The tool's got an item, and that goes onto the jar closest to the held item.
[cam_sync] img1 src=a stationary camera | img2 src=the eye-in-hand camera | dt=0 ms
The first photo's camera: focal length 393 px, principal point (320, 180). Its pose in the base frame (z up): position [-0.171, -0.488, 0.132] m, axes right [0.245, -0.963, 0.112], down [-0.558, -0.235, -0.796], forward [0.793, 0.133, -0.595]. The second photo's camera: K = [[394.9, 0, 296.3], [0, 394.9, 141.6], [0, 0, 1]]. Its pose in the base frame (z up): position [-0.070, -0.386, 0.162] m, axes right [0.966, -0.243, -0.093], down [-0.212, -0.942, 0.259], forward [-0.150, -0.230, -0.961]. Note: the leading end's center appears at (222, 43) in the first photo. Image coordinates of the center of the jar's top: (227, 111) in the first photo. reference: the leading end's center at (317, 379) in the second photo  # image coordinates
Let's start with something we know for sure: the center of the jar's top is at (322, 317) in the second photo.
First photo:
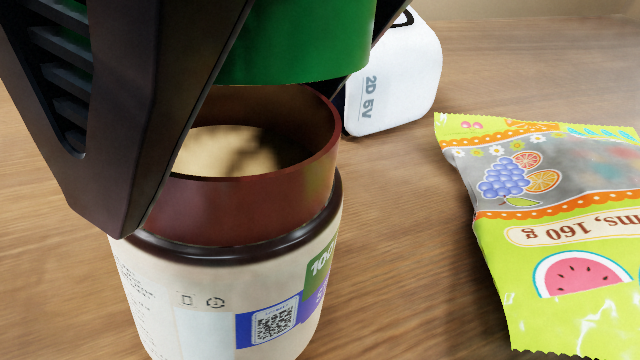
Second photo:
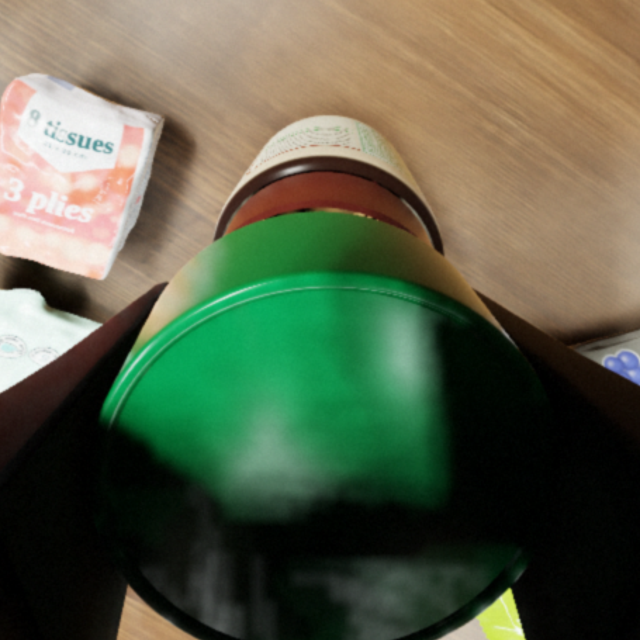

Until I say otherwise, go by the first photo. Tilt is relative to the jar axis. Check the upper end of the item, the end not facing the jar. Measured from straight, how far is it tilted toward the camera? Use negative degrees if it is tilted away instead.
-8°
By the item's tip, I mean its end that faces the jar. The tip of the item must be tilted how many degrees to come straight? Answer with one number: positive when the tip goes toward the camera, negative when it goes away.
-8°
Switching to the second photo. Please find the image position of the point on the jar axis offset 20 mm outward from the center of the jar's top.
(319, 391)
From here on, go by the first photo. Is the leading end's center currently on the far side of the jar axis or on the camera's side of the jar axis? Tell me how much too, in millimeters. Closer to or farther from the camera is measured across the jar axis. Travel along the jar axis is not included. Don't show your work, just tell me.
Camera's side, 0.3 mm
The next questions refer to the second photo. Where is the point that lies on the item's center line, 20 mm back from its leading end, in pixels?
(326, 489)
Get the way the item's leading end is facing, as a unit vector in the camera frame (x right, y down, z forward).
[-0.02, -0.18, 0.98]
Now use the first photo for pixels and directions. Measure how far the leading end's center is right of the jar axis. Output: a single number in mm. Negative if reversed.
-0.6
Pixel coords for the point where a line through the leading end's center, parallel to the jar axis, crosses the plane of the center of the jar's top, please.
(225, 112)
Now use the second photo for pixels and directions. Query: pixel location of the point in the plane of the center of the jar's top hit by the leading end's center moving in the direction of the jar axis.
(320, 316)
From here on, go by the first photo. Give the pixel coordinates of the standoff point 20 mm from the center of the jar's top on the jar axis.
(224, 32)
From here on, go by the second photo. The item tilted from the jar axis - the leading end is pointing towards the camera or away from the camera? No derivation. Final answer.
Away
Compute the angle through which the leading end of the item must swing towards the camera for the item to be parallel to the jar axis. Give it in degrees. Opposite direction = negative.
5
